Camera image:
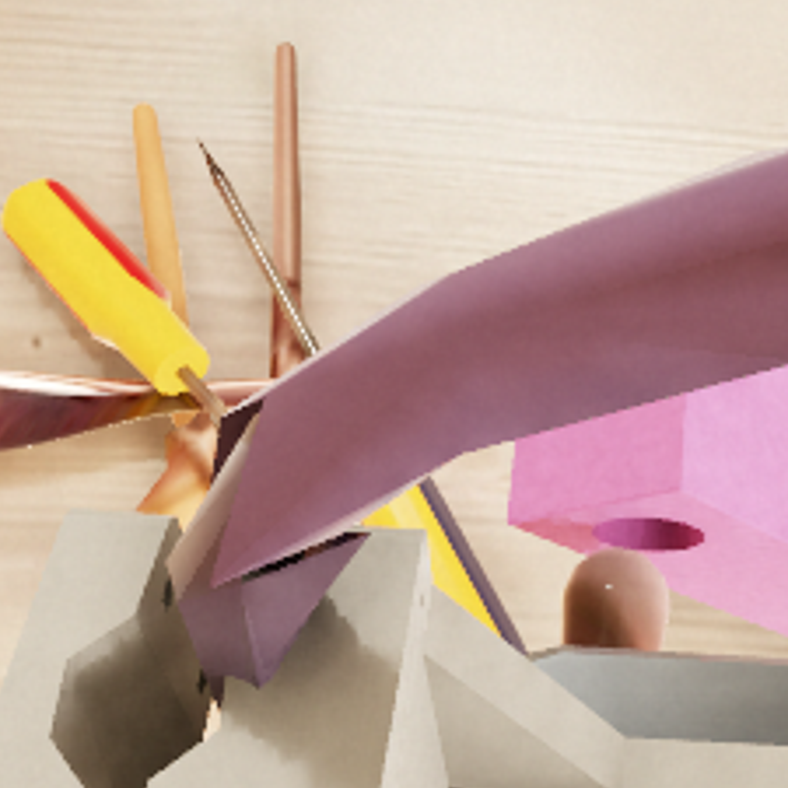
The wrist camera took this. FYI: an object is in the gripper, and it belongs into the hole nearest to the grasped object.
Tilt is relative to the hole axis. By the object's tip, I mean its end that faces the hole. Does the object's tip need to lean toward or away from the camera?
It needs to lean toward the camera.

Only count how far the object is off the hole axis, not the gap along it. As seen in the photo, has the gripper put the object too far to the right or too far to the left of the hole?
It has put it too far to the left.

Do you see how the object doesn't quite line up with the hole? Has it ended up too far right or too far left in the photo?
It's ended up too far left.

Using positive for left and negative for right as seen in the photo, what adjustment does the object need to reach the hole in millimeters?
-4.2 mm
